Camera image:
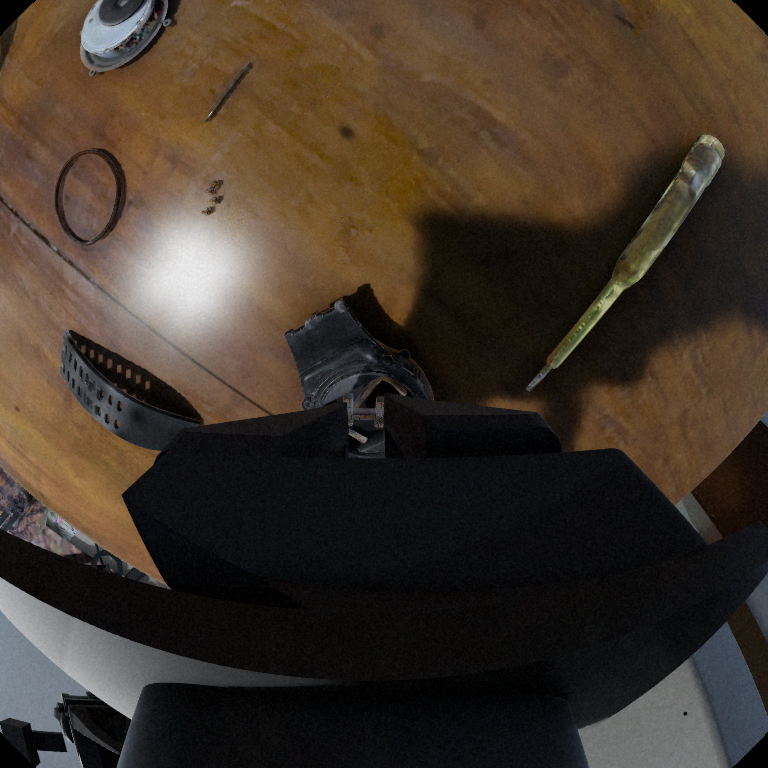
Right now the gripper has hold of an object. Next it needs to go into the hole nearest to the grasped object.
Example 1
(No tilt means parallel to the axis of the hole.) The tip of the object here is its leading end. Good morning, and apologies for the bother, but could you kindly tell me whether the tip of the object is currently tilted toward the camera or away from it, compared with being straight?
Toward
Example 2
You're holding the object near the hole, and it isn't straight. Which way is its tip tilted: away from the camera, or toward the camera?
toward
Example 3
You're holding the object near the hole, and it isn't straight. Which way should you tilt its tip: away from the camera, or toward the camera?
away
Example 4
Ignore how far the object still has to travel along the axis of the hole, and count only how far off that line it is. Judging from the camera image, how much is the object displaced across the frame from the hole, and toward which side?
2.1 mm toward the left
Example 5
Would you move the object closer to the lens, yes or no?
No
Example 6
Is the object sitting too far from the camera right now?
No
